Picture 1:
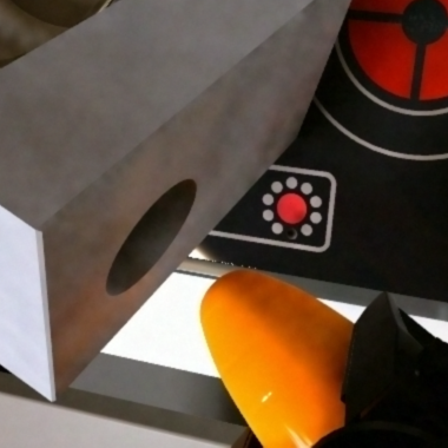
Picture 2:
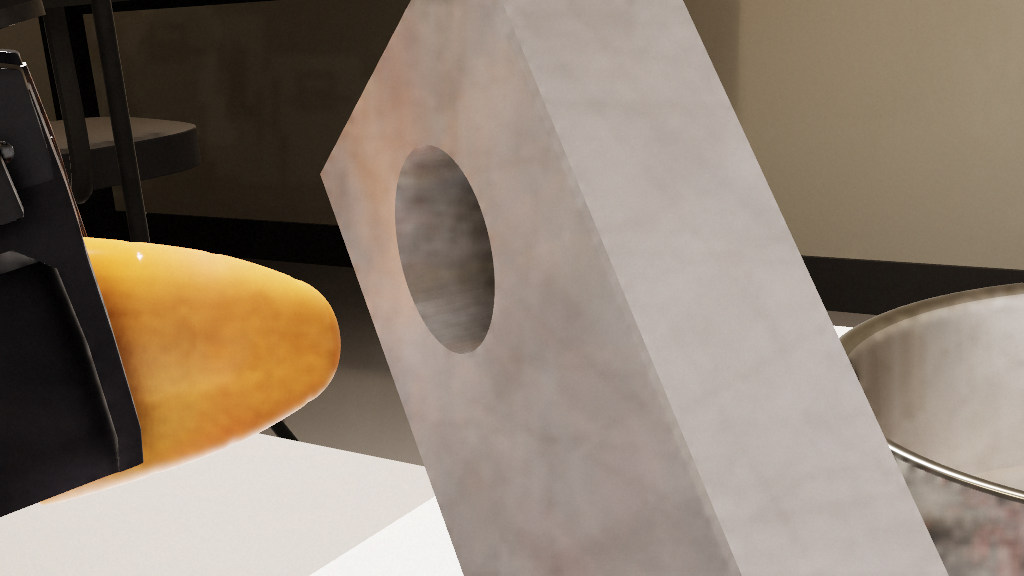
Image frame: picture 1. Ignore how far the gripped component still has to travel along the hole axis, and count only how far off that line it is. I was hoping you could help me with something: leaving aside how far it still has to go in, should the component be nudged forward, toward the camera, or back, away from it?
forward
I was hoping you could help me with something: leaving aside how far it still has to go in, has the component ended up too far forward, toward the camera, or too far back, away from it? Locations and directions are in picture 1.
back
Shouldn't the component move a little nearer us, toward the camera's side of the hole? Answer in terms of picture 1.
Yes
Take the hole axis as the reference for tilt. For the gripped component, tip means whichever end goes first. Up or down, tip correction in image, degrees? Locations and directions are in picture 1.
Down 11°
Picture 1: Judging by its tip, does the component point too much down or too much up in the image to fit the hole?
up
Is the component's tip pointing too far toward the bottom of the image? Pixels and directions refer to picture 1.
No
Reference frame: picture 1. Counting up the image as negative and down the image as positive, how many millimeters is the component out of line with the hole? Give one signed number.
+0.9 mm
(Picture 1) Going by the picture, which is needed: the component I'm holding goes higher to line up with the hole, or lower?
higher
